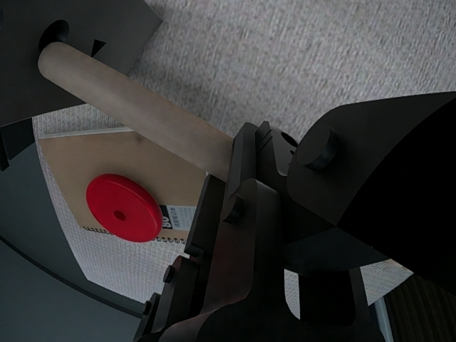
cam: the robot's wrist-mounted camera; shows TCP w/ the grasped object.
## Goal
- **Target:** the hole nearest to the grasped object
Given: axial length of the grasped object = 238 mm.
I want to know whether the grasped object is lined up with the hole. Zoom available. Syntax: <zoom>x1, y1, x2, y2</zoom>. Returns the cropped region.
<zoom>0, 0, 160, 160</zoom>
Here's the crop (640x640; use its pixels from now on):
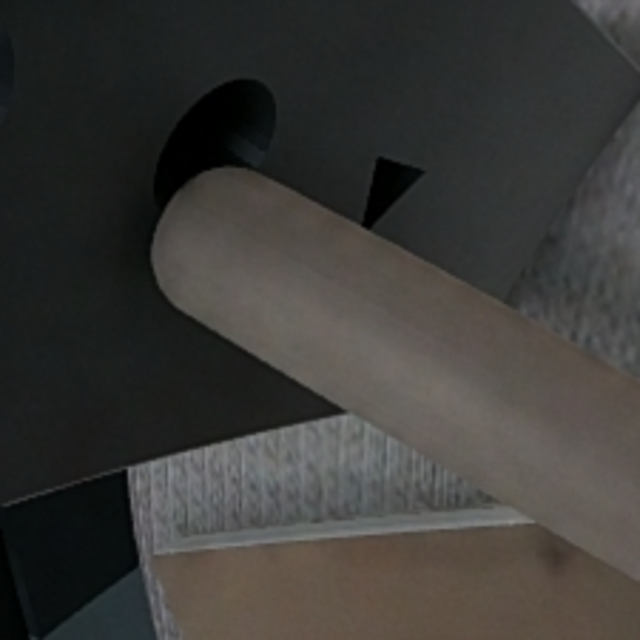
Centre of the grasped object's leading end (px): [188, 224]
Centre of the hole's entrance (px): [216, 153]
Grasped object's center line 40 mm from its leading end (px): [489, 383]
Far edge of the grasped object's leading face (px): [218, 242]
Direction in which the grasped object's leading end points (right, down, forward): [-0.85, -0.47, -0.22]
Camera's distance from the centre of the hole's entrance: 10.3 cm
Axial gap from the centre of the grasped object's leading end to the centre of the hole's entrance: 2 mm
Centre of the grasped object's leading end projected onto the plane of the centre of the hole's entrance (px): [180, 217]

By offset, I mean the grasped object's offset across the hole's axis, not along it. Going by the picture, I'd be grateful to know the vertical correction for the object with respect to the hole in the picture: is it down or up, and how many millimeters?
Up, 7 mm

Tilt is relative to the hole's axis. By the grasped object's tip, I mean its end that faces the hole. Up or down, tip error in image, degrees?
Down 5.7°

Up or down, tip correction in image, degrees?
Up 5.7°
